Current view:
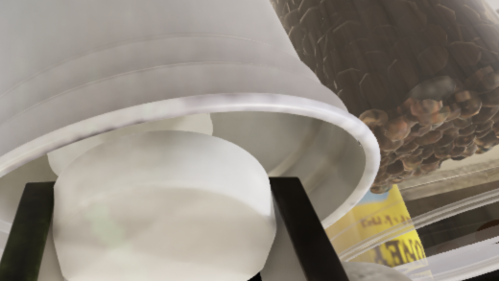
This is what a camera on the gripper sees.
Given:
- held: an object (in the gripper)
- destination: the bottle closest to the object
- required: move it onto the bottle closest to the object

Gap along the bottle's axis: 19.6 mm

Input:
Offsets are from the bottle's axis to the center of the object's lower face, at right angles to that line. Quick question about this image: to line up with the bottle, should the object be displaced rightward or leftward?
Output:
It should be displaced leftward.

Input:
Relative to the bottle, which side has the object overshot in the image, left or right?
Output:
Right
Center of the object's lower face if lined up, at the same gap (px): (147, 221)

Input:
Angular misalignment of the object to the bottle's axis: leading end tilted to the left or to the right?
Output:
Right

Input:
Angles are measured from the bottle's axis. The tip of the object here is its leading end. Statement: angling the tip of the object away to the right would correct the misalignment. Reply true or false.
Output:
false

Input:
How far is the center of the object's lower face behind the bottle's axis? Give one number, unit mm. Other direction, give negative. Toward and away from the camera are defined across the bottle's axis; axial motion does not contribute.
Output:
-8.1

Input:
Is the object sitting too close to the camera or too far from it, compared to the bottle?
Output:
Too close

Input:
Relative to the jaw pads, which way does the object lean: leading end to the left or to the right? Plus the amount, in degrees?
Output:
Left, 1°
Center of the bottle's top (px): (131, 149)
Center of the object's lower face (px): (159, 204)
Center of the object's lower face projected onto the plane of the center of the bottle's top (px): (142, 128)
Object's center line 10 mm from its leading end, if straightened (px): (169, 246)

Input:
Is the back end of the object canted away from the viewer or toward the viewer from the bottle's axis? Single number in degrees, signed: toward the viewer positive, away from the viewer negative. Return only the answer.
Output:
13

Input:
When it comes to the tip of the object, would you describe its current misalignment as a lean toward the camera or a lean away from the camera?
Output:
Away
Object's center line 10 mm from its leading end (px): (162, 243)
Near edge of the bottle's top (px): (119, 101)
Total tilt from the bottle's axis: 15°
